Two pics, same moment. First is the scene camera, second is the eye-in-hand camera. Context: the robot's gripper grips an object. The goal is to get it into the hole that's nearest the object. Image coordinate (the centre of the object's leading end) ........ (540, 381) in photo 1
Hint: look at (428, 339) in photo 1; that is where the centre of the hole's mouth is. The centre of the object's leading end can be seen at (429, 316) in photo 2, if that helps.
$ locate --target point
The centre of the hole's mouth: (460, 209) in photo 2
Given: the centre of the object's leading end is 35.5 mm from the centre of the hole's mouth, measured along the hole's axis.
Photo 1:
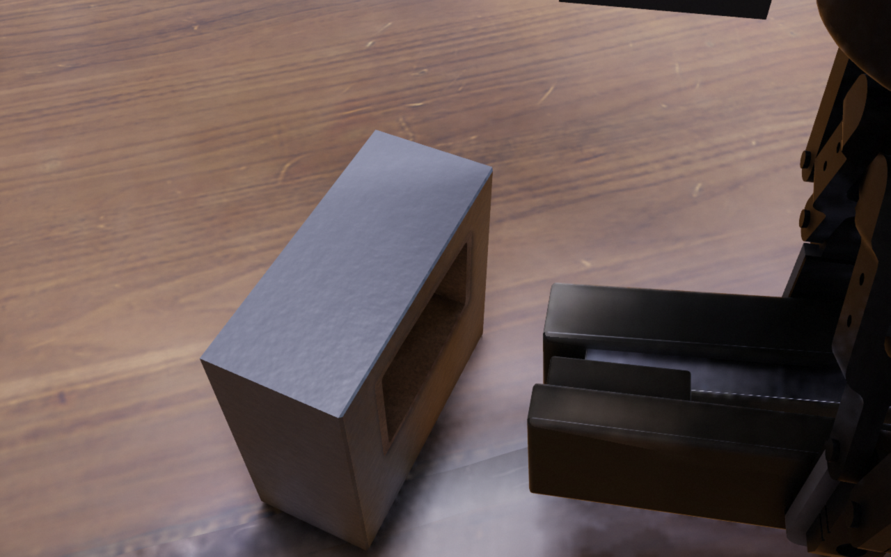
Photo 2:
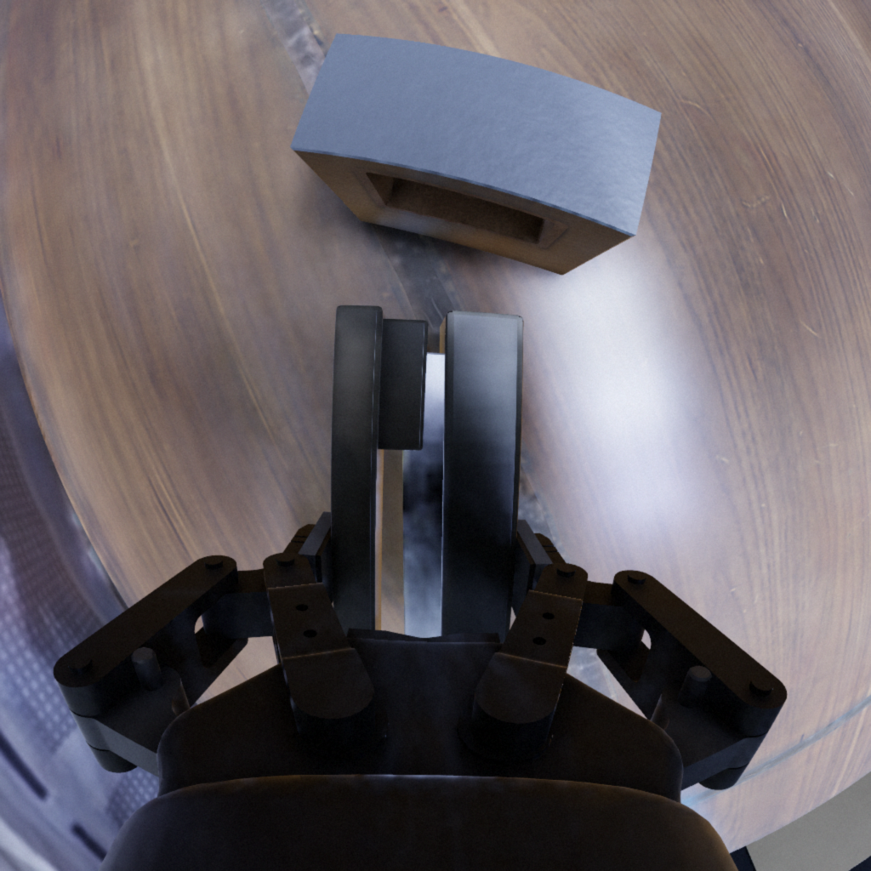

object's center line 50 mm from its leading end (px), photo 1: (723, 402)
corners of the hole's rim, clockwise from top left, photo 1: (467, 234), (465, 307), (389, 444), (381, 379)
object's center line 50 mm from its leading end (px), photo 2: (422, 476)
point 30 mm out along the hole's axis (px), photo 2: (434, 299)
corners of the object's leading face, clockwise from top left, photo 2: (335, 304), (527, 313), (502, 327), (352, 320)
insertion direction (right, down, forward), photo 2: [0.27, -0.94, -0.23]
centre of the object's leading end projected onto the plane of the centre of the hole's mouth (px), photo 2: (460, 209)
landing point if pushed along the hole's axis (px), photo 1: (428, 338)

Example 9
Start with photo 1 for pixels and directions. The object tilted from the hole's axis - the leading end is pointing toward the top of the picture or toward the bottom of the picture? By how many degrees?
down, 15°

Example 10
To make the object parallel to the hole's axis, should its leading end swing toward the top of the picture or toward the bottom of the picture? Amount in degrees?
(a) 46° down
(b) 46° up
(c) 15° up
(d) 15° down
c

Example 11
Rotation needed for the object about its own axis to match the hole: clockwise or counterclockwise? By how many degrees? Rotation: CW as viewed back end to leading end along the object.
counterclockwise, 5°

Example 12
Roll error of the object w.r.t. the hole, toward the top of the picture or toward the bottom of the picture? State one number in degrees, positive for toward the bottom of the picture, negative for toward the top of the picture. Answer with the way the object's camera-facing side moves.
-5

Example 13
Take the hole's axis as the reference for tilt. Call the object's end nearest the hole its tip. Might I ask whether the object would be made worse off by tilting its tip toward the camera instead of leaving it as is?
Yes

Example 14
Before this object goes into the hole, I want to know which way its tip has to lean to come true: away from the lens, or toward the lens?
Away from the lens
